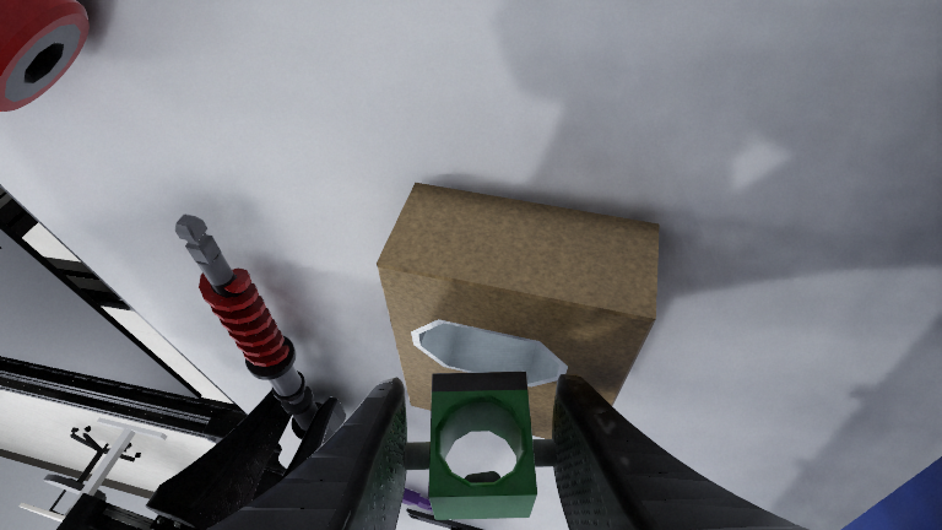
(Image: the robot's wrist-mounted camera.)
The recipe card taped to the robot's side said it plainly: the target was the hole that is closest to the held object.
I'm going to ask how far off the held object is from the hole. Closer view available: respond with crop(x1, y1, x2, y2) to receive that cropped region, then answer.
crop(340, 230, 640, 530)
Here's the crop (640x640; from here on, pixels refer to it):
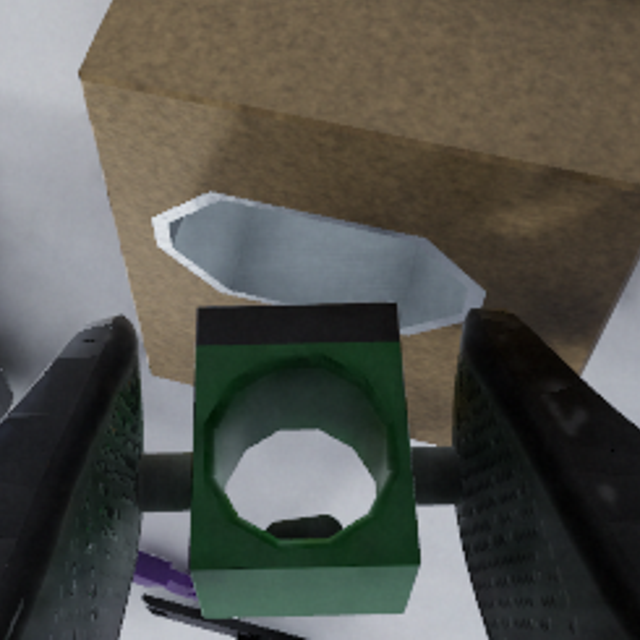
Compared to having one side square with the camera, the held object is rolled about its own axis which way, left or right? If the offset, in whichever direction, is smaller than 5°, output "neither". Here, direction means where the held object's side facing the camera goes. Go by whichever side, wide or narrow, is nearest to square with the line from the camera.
neither
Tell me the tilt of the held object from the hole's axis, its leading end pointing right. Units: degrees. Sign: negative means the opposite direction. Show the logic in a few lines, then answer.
Leading end at [297, 340]
20 mm back along its center line: [302, 518]
If it were straight, that would be at [251, 511]
The difference has a component of 50.8 px right
At about 9.53 px/mm, that's 50.8 / 9.53 = 5.3 mm
Its back end leans asin(5.3 / 20) = 15° that way, so its leading end points left
Answer: -15
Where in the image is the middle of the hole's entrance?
[314, 267]
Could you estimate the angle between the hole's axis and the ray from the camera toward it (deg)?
62°
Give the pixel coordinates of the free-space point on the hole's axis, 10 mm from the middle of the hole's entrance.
[294, 341]
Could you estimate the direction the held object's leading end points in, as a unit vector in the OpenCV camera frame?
[-0.02, -0.78, 0.62]
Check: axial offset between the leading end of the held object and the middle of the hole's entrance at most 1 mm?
no
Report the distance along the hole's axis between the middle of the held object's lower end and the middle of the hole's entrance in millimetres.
10.0 mm
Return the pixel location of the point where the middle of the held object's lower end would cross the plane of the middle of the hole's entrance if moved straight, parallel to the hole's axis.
[316, 267]
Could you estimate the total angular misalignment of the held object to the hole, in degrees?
16°
